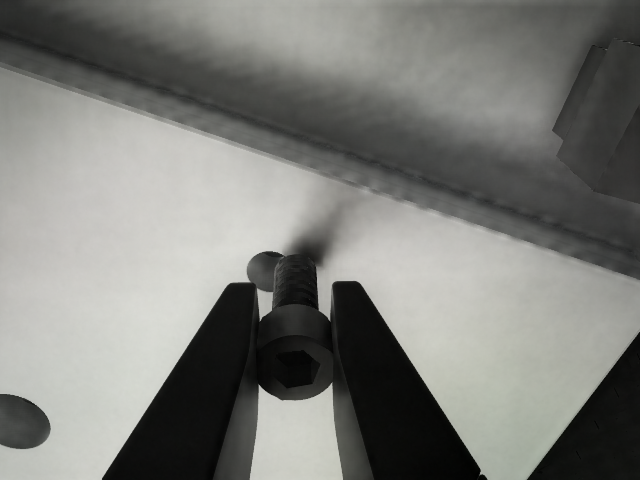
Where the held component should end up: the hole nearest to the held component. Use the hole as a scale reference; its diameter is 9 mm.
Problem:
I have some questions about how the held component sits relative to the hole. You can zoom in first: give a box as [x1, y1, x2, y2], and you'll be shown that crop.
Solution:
[170, 250, 380, 460]
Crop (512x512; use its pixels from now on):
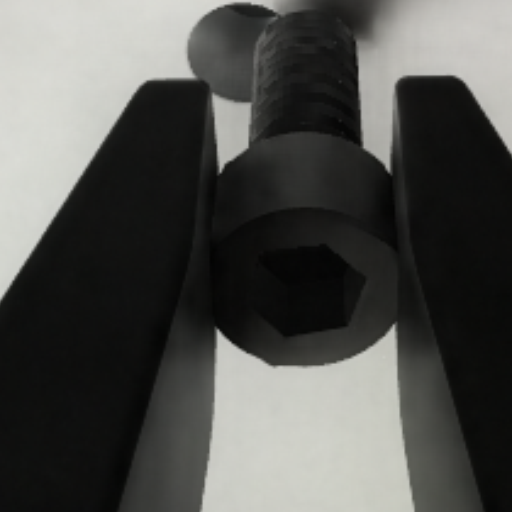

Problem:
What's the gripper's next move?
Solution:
Tilt the held component's back end 3 deg to the left, pivoting on its leading end. Shift the held component 4.7 mm to the left and 2.6 mm further from the camera. Then push it straight in.
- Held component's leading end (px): (306, 50)
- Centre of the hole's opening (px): (244, 54)
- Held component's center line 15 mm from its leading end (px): (305, 162)
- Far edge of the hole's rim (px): (238, 101)
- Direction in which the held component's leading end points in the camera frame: [-0.04, -0.46, 0.89]
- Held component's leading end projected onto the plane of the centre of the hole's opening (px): (307, 35)
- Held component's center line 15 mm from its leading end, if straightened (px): (293, 163)
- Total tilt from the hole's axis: 3 deg
